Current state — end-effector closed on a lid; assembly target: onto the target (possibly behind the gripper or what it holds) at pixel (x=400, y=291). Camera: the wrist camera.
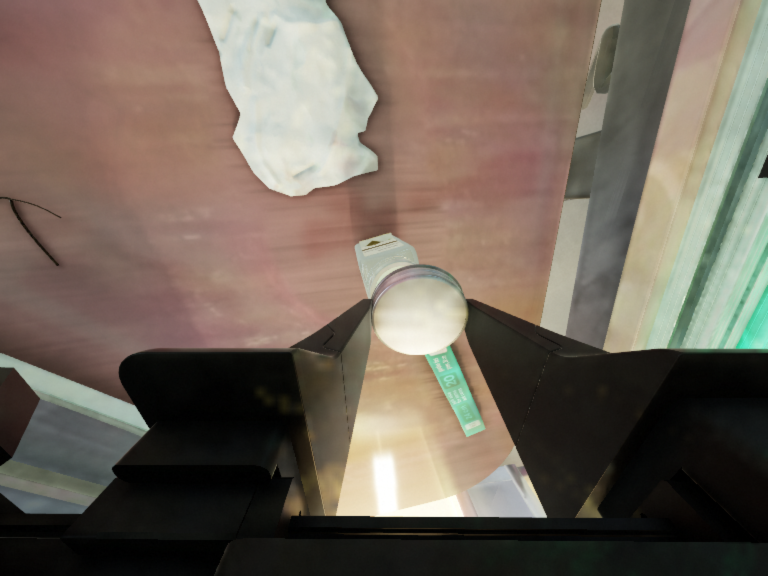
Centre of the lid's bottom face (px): [416, 307]
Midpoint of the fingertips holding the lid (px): [412, 309]
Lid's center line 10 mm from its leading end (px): [419, 319]
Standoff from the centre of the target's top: 34.9 mm
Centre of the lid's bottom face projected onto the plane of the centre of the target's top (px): [400, 283]
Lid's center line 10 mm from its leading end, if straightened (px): [423, 316]
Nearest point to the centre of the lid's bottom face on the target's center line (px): [416, 316]

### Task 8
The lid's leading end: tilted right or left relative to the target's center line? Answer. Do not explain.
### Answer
Right

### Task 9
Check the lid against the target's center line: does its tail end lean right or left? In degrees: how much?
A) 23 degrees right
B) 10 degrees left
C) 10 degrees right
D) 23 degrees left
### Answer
B

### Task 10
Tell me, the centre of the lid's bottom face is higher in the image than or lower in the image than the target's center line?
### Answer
Higher

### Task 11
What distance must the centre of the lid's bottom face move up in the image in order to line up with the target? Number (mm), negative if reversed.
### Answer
-5.0

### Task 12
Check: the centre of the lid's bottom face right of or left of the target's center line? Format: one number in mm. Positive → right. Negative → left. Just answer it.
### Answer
-0.3

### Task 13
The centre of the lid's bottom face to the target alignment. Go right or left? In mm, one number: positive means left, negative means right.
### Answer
-0.3

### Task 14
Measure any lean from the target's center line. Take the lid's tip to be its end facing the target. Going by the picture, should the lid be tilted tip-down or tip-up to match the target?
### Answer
tip-down

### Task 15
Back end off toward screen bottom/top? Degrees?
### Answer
Toward screen bottom, 8°
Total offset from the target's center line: 5.0 mm
